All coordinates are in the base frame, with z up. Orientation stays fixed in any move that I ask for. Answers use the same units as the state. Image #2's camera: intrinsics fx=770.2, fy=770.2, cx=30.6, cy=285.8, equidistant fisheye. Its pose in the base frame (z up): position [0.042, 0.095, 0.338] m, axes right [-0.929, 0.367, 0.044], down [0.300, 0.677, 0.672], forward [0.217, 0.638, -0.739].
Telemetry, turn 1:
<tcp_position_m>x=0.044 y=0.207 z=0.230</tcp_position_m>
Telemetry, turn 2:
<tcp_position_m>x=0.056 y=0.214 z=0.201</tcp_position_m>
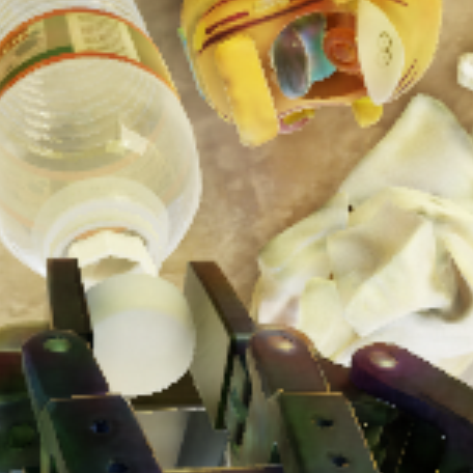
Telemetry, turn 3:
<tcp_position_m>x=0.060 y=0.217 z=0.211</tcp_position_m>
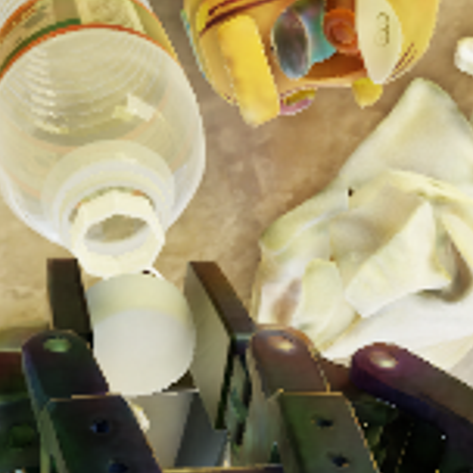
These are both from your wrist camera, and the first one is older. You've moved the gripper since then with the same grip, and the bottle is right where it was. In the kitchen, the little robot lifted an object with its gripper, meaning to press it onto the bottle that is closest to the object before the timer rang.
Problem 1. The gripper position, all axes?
x=0.060 y=0.217 z=0.211
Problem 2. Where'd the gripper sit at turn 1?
x=0.044 y=0.207 z=0.230
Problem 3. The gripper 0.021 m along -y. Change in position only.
x=0.000 y=-0.021 z=0.000
